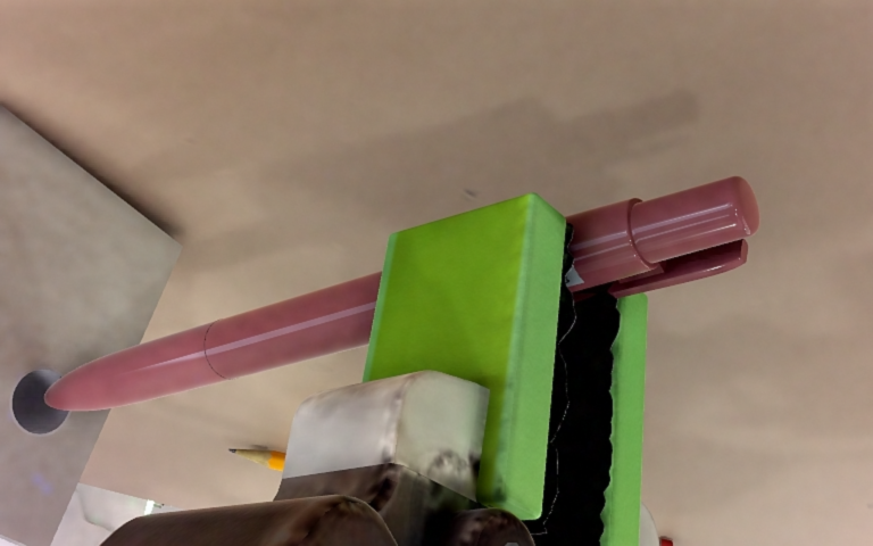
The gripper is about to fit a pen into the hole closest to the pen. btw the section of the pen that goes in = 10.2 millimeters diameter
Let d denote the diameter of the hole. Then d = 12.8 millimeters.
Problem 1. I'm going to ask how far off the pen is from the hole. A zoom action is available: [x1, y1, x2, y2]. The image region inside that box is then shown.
[0, 240, 250, 490]
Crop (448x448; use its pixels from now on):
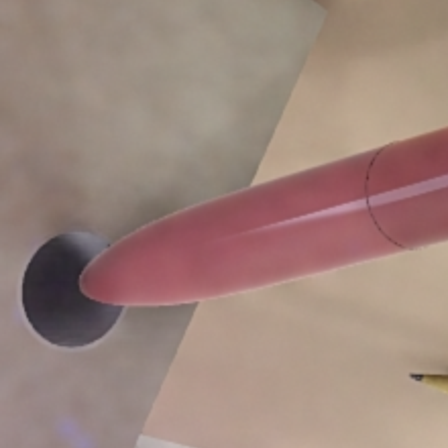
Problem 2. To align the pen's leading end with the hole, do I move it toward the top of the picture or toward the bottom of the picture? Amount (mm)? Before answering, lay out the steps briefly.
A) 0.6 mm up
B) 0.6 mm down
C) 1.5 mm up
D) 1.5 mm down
Leading end at (91, 283), hole at (75, 289)
Gap along the axis ≈ 0.9 mm
Pushed straight in, it lands at (87, 283)
Its miss has a component of 5.7 px toward the top of the picture
Scale that way ≈ 9.03 px/mm
Offset = 5.7 / 9.03 = 0.6 mm
So: B
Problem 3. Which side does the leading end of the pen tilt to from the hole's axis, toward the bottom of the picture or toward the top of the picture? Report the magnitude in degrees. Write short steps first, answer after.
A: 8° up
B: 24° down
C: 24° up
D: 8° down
Leading end at (91, 283)
50 mm back along its center line: (376, 204)
If it were straight, that would be at (398, 275)
The difference has a component of 71.6 px toward the top of the picture
At about 10.59 px/mm, that's 71.6 / 10.59 = 6.8 mm
Its tail end leans asin(6.8 / 50) = 8° that way, so its leading end points toward the bottom of the picture
So: D
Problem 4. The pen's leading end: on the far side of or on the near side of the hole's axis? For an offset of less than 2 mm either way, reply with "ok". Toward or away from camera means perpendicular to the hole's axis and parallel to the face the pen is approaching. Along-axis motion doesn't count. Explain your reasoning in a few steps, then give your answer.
Leading end at (91, 283), hole at (75, 289)
Gap along the axis ≈ 0.9 mm
Pushed straight in, it lands at (87, 283)
Its miss has a component of 11.5 px to the far side
Scale that way ≈ 8.15 px/mm
Offset = 11.5 / 8.15 = 1.4 mm
So: ok
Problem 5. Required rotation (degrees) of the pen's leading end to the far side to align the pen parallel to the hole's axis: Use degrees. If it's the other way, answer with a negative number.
-3
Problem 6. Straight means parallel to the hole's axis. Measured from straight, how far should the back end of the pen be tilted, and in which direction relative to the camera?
3°, away from the camera
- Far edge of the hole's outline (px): (126, 288)
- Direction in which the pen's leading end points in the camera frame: [-0.78, 0.23, 0.59]
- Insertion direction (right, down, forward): [-0.81, 0.09, 0.57]
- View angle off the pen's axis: 31°
